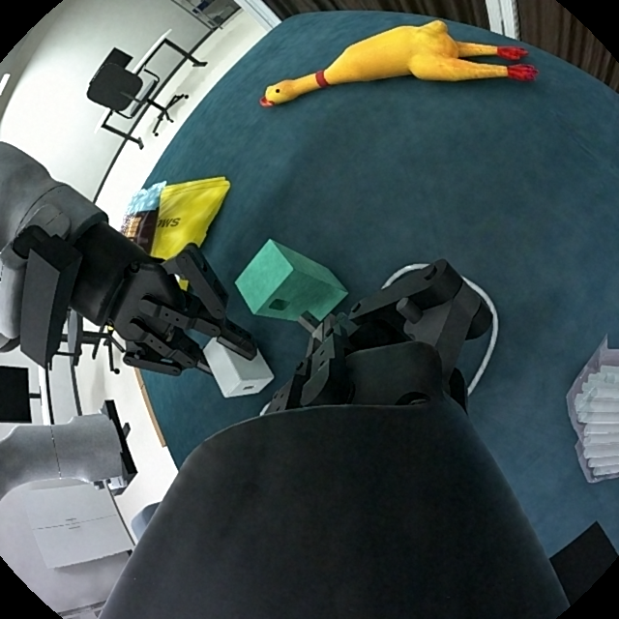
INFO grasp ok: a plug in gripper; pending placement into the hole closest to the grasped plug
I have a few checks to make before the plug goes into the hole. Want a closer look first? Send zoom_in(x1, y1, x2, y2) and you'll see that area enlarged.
zoom_in(260, 250, 360, 350)
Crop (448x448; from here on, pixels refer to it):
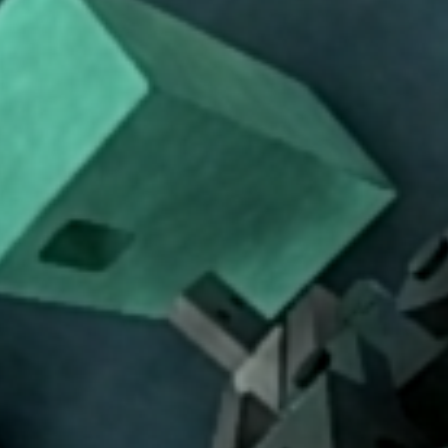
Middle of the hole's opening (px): (87, 246)
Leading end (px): (187, 291)
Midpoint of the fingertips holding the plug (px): (329, 390)
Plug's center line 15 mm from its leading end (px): (272, 364)
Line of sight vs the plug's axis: 86°
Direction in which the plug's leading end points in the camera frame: [-0.76, -0.65, 0.06]
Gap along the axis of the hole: 14.8 mm
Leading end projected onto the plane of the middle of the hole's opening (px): (130, 213)
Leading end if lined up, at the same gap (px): (141, 325)

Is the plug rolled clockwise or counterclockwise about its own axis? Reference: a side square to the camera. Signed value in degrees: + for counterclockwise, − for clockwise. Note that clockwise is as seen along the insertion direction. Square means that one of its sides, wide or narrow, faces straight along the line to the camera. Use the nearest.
25

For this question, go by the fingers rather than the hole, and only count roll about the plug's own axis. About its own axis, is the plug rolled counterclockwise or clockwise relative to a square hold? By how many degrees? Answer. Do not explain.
Counterclockwise, 9°

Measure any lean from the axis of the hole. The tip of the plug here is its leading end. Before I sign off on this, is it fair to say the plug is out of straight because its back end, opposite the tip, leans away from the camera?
Yes

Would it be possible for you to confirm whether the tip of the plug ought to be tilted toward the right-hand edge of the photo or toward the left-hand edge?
It ought to be tilted toward the right-hand edge.

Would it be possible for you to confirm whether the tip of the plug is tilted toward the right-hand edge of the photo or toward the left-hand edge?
It is tilted toward the left-hand edge.
